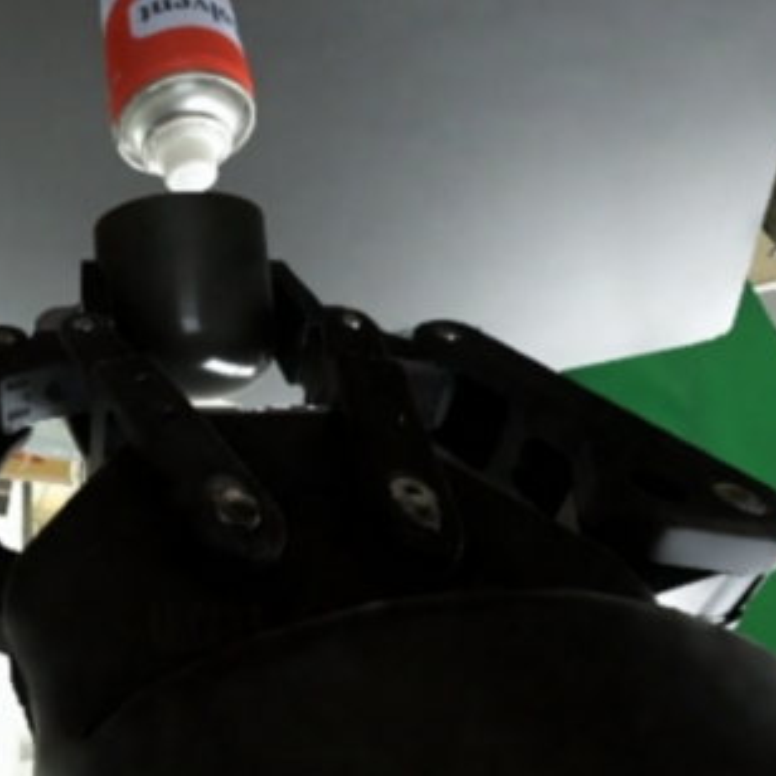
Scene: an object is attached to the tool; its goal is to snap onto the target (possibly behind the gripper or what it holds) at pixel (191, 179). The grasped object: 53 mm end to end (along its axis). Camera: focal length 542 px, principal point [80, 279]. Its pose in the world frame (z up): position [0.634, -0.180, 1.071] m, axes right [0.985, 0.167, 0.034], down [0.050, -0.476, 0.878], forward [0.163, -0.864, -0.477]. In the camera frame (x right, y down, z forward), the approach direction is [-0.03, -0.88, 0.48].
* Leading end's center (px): [176, 227]
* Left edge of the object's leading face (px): [95, 236]
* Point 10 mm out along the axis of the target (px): [195, 203]
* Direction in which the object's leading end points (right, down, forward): [-0.01, -0.95, 0.30]
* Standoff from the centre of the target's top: 23.1 mm
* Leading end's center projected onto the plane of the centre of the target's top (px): [168, 170]
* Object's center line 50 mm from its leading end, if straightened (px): [198, 382]
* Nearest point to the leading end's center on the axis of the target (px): [200, 236]

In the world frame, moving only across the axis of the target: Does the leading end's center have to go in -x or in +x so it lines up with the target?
+x

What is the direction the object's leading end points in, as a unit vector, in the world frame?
[-0.01, 0.19, -0.98]

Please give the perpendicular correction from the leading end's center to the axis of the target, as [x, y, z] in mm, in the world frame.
[9.4, -3.7, 0.0]

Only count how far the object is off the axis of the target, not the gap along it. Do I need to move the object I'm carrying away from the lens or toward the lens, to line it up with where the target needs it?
I need to move it away from the lens.

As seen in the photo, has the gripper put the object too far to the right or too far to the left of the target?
It has put it too far to the left.

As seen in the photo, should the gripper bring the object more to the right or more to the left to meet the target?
It should bring it more to the right.

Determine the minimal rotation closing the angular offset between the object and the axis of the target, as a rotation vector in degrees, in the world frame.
[-11, -1, 0]

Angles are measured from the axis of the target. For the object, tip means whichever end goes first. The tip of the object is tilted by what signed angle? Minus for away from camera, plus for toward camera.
+10°
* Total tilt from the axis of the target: 11 deg
